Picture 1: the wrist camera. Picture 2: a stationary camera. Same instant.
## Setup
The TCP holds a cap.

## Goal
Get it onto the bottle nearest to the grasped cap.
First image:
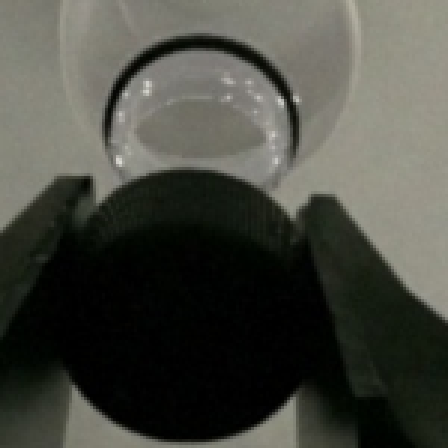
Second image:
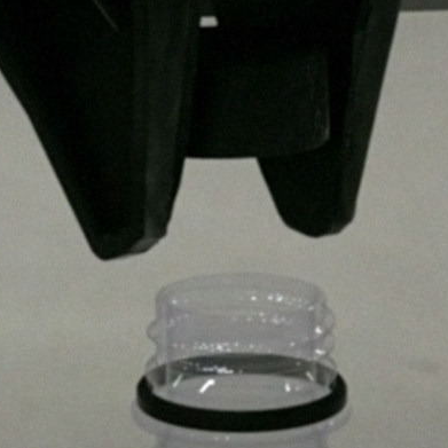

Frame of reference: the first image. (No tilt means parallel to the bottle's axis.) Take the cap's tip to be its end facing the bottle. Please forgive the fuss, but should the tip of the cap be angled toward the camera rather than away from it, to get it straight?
No
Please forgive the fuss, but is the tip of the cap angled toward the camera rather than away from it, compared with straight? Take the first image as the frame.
Yes
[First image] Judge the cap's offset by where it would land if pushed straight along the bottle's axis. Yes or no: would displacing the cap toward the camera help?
Yes
